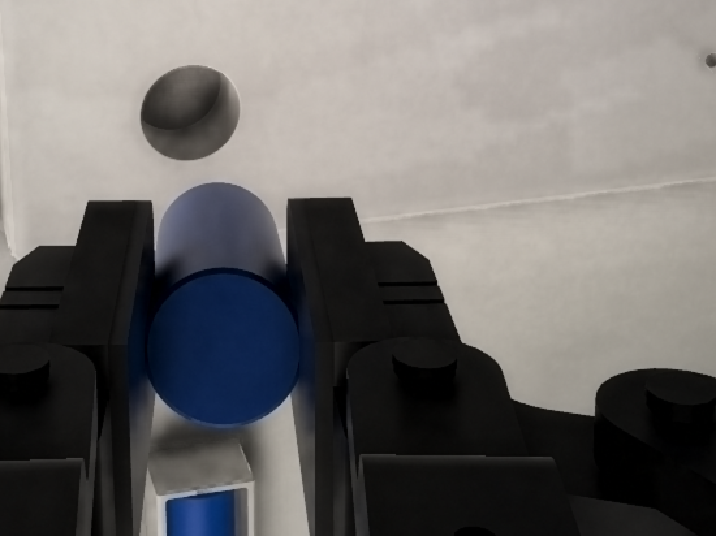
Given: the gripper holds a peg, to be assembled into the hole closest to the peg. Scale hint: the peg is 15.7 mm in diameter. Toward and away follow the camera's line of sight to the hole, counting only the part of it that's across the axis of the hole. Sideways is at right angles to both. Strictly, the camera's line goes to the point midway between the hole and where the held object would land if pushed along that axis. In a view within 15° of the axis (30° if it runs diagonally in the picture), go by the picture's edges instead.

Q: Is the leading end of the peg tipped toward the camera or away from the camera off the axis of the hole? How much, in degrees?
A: 18.9 deg away
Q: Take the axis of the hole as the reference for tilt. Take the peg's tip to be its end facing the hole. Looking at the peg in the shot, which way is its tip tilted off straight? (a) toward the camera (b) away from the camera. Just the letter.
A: b
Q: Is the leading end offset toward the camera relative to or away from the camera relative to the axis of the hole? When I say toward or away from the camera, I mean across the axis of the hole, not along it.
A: Toward
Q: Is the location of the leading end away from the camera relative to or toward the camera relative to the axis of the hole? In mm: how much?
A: 7 mm toward
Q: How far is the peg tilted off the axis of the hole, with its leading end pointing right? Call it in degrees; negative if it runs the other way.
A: 4.5
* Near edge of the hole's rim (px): (168, 72)
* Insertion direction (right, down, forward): [-0.22, -0.29, 0.93]
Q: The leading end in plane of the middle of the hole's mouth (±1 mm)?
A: No
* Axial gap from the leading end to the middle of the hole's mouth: 54 mm
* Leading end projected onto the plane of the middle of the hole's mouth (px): (140, 94)
